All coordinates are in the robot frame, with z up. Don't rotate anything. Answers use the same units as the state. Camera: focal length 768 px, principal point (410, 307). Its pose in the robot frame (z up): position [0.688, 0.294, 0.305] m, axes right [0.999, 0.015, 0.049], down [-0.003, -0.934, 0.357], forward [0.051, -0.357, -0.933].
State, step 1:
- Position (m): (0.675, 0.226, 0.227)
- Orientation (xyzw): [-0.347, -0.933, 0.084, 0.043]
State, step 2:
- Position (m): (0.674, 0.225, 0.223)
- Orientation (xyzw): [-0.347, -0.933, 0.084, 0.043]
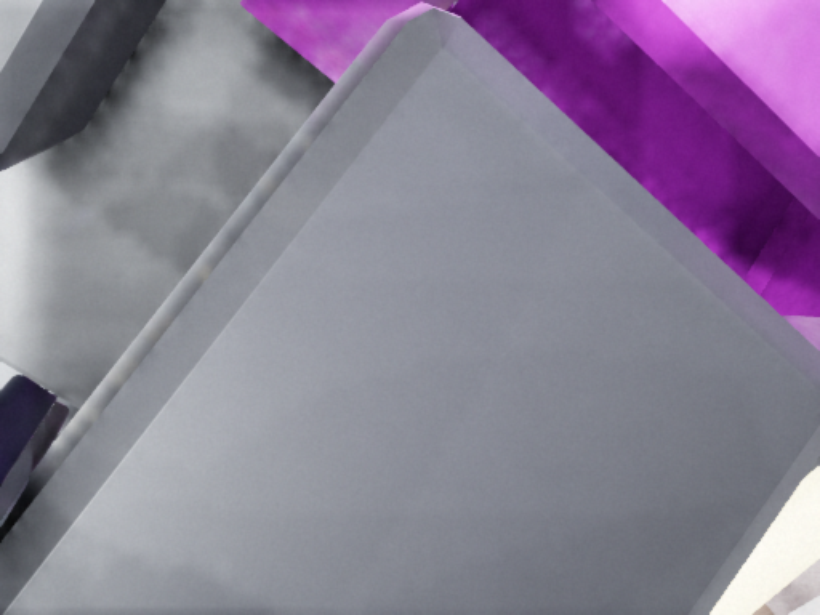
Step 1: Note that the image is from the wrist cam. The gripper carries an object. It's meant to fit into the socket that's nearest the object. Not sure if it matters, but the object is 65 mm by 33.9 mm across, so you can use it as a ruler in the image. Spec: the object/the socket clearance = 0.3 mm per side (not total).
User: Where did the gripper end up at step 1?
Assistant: (0.675, 0.226, 0.227)
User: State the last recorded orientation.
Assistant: [-0.347, -0.933, 0.084, 0.043]
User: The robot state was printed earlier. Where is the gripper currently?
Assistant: (0.674, 0.225, 0.223)
